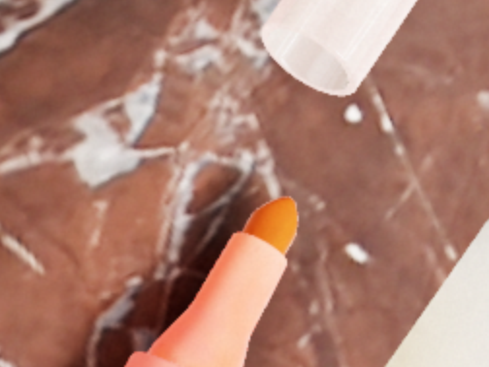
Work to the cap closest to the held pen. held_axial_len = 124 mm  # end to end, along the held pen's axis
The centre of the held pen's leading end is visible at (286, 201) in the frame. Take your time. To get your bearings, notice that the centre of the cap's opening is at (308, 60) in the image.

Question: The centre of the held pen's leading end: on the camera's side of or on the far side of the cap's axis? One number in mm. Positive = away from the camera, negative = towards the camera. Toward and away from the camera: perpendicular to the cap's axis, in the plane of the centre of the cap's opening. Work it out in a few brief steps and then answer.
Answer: Leading end at (286, 201), cap at (308, 60)
Gap along the axis ≈ 16.8 mm
Pushed straight in, it lands at (354, 98)
Its miss has a component of 5.8 px away from the camera
Scale that way ≈ 3.16 px/mm
Offset = 5.8 / 3.16 = 1.8 mm
Final answer: 1.8
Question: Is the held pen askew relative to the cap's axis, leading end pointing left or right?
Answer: Left
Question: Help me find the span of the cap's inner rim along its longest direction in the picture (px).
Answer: 89 px
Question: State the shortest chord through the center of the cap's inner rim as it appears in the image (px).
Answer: 36 px
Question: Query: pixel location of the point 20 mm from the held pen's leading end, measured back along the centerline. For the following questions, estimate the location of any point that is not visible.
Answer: (210, 338)
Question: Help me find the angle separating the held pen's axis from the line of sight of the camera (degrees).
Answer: 72°
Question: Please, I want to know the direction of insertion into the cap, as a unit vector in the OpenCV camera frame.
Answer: [0.51, -0.79, 0.35]
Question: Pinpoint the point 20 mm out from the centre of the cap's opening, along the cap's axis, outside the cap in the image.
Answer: (224, 183)
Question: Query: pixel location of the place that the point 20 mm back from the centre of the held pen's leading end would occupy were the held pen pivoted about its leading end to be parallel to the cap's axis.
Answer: (201, 331)
